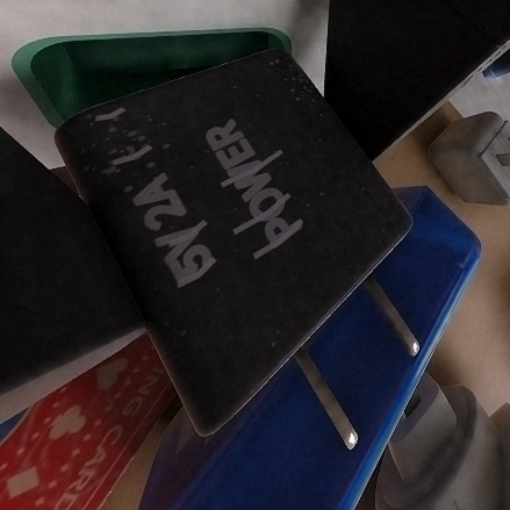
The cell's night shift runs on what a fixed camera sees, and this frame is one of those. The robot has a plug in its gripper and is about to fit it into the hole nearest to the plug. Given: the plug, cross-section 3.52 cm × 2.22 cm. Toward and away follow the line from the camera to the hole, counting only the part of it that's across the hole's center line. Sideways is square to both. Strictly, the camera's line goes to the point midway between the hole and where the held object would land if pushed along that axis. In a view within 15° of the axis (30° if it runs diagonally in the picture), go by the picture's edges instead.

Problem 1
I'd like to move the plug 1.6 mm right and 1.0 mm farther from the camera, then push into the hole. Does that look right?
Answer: No. That move goes the wrong way. Swing the plug's rear end 16 degrees left and 12 degrees closer to the camera, pivoting on its leading end. Roll it 4 degrees clockwise, as seen from its rear end. Shift the plug 1.6 mm left and 1.0 mm farther from the camera. Then slide it straight in.
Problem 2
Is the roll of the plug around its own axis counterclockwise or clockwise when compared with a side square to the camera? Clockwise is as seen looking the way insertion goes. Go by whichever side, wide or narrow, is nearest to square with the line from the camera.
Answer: Clockwise
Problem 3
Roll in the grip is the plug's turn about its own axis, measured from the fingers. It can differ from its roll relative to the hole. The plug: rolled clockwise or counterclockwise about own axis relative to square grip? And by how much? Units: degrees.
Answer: 5 degrees counterclockwise
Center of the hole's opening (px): (187, 79)
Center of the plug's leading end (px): (200, 100)
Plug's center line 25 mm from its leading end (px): (266, 203)
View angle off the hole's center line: 45 degrees
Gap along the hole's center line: 7.2 mm
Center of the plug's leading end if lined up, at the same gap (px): (190, 104)
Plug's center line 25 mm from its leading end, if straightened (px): (218, 216)
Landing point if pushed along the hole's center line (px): (196, 75)
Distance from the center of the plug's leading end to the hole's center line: 1.8 mm
